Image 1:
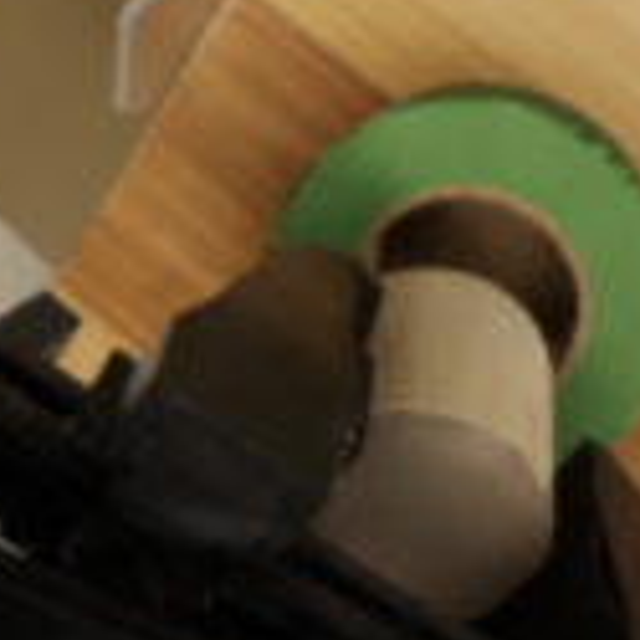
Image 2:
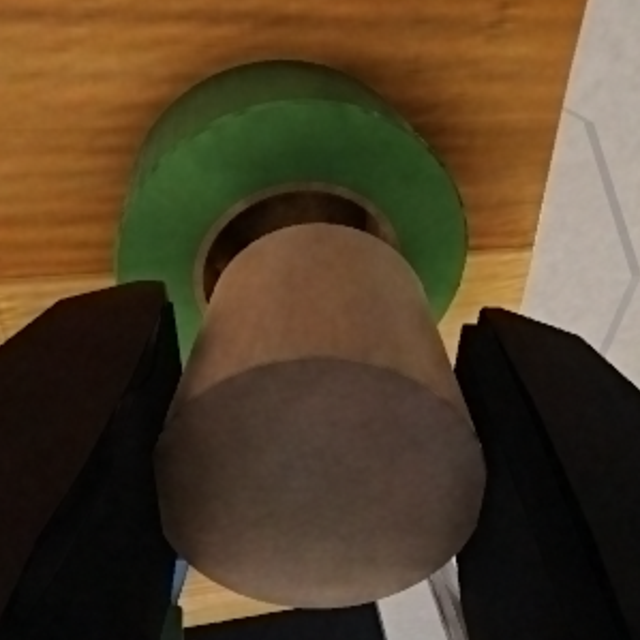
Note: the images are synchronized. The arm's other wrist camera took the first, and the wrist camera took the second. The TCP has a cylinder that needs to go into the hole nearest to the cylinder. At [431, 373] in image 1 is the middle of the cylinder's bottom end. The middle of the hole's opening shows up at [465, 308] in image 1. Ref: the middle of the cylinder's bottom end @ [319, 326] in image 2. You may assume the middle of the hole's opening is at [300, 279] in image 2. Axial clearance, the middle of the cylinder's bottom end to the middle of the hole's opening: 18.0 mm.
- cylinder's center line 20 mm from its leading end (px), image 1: [419, 468]
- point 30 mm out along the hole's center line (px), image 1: [438, 379]
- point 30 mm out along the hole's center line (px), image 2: [337, 413]
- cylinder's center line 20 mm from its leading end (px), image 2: [318, 423]
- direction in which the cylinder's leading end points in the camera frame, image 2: [-0.01, -0.44, 0.90]
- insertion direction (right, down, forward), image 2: [-0.19, -0.56, 0.81]
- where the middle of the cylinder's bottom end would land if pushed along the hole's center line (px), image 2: [299, 257]
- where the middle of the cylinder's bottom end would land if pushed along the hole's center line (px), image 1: [448, 331]
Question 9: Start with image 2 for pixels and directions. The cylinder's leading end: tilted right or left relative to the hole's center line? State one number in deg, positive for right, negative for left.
8
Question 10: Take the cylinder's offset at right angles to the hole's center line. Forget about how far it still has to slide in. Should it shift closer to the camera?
No
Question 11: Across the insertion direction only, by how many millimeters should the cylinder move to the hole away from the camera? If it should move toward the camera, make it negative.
+4.1 mm
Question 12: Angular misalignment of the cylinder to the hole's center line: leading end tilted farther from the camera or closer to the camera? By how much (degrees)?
10° farther
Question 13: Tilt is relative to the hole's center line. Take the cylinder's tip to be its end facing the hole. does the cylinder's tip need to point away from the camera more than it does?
no
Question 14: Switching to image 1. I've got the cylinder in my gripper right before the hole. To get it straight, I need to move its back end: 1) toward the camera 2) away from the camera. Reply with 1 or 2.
1
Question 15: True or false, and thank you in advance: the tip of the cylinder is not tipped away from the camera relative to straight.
True
